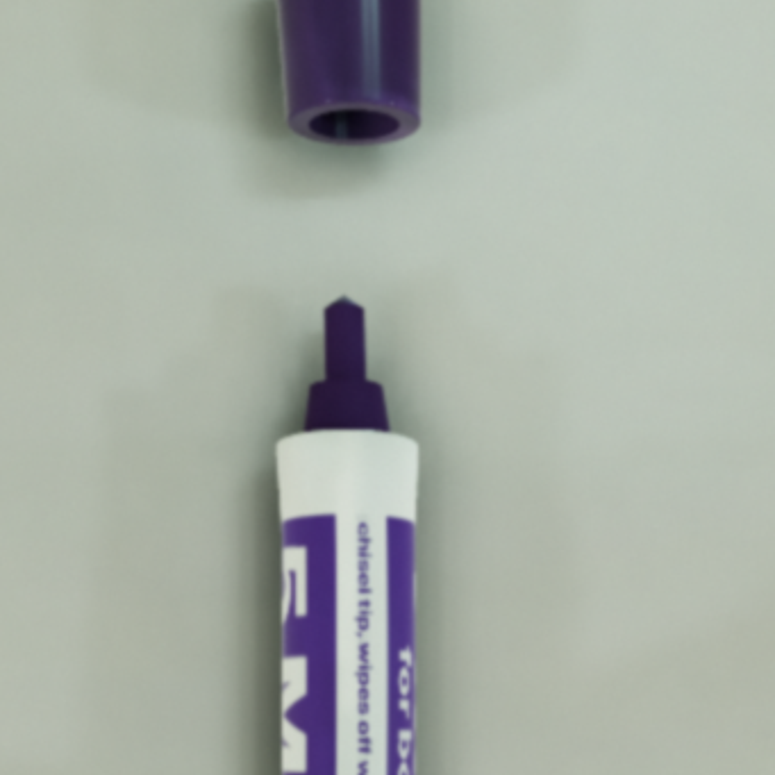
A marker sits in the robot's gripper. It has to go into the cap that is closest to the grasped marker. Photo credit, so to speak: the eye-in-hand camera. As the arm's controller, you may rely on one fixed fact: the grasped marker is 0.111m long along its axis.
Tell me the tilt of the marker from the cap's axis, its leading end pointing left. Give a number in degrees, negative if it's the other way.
1
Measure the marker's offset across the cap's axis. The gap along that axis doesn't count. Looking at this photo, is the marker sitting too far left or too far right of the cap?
It's sitting too far left.
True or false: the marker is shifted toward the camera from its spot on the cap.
False
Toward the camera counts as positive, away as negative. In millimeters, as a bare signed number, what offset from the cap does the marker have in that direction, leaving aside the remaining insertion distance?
-2.4
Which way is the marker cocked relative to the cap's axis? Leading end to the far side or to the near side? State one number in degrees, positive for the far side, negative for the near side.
4
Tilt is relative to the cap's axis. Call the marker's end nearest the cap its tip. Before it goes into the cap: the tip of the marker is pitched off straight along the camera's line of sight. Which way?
Away from the lens
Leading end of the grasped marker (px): (343, 294)
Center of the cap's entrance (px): (354, 125)
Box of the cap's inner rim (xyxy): [308, 109, 399, 139]
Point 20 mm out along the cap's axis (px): (358, 275)
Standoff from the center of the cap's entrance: 0.0219 m
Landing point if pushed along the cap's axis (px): (339, 131)
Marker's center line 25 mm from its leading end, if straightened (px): (345, 493)
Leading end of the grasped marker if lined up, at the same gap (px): (358, 290)
